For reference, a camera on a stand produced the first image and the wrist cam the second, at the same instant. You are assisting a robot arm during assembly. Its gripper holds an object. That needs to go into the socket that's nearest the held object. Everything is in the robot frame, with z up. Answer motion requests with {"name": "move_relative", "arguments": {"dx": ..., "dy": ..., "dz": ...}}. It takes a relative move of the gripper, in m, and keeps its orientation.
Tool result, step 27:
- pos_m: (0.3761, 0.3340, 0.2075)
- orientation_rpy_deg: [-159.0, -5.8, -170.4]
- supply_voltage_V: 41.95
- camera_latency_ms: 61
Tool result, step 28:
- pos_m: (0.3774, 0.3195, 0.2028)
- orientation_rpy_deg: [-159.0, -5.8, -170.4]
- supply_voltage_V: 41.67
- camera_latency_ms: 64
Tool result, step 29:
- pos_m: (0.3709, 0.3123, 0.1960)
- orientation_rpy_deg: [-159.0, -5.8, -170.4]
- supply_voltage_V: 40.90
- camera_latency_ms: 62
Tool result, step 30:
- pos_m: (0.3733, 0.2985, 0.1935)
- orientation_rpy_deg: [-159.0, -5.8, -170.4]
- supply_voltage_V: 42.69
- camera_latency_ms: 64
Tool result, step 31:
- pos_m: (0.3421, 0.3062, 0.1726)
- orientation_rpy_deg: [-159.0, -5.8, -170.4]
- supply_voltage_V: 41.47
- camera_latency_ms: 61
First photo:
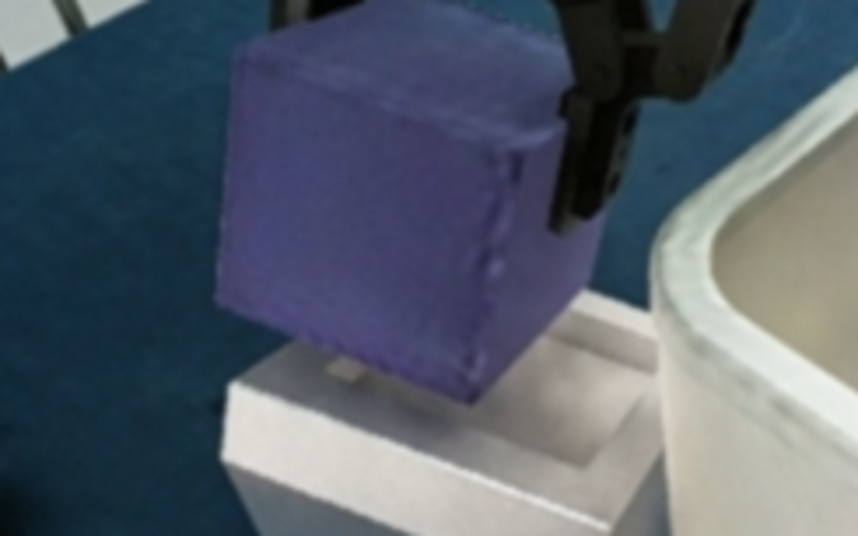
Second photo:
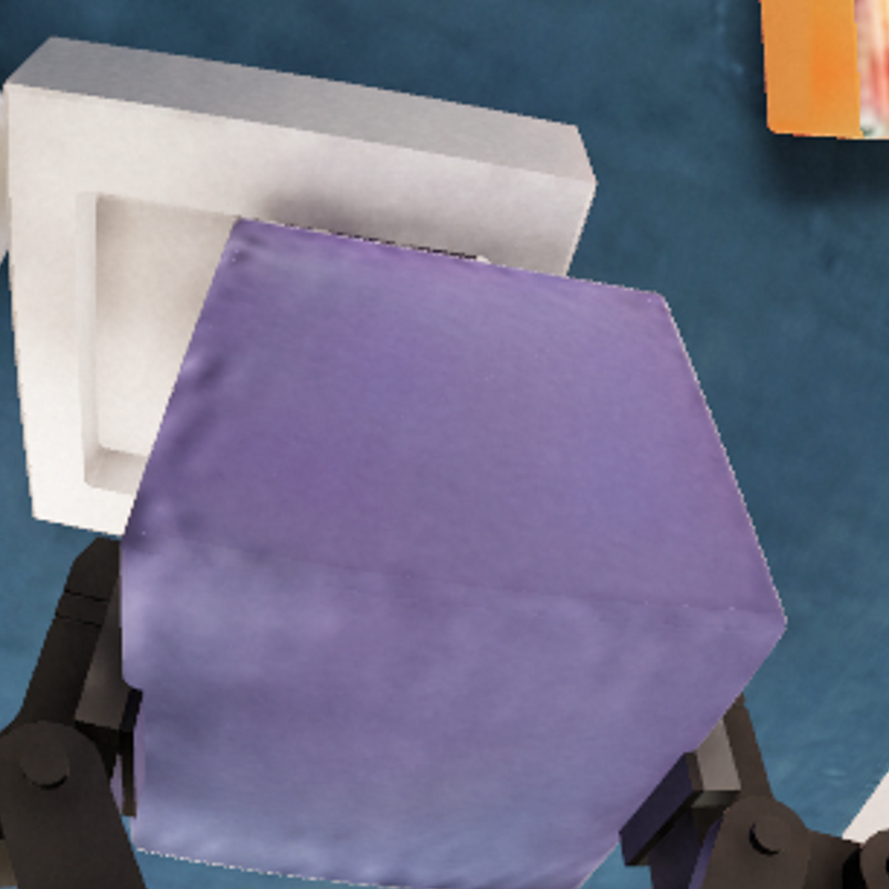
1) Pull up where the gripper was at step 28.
(0.3774, 0.3195, 0.2028)

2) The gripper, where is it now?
(0.3421, 0.3062, 0.1726)

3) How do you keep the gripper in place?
{"name": "move_relative", "arguments": {"dx": 0.0000, "dy": 0.0000, "dz": 0.0000}}
